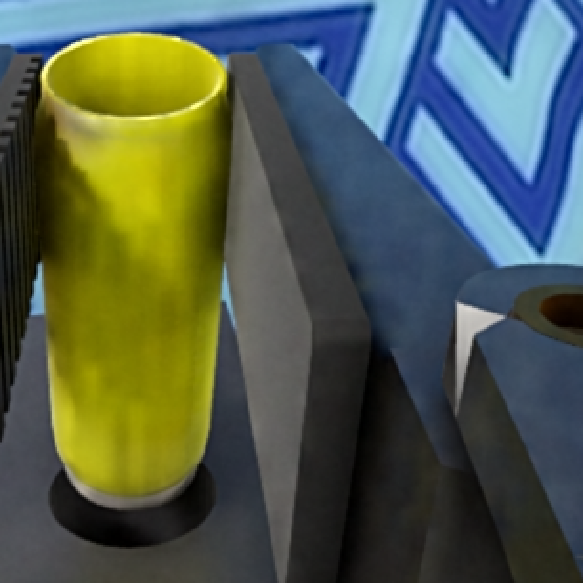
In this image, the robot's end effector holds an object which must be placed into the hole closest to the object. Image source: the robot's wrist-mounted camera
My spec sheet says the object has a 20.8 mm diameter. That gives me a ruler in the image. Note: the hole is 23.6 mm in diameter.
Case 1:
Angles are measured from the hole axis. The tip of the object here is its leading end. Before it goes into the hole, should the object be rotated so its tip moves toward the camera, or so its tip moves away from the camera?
It should be rotated so its tip moves toward the camera.

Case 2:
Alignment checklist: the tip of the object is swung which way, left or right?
left

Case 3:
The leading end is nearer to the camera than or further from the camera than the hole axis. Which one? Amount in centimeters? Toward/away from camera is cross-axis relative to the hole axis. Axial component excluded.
Further, 0.03 cm

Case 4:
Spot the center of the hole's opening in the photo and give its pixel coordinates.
[132, 491]

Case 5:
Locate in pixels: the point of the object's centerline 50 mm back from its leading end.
[133, 138]

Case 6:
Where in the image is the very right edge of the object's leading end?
[196, 455]

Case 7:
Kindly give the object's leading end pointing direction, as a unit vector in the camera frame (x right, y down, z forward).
[0.02, 0.74, 0.67]

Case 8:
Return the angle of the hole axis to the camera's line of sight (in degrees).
52°

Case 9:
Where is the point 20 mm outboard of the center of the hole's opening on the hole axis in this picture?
[124, 368]

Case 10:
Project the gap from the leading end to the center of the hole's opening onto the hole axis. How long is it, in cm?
0.56 cm

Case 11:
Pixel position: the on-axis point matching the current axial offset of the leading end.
[130, 458]

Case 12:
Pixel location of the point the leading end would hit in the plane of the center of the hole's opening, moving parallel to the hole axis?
[132, 490]
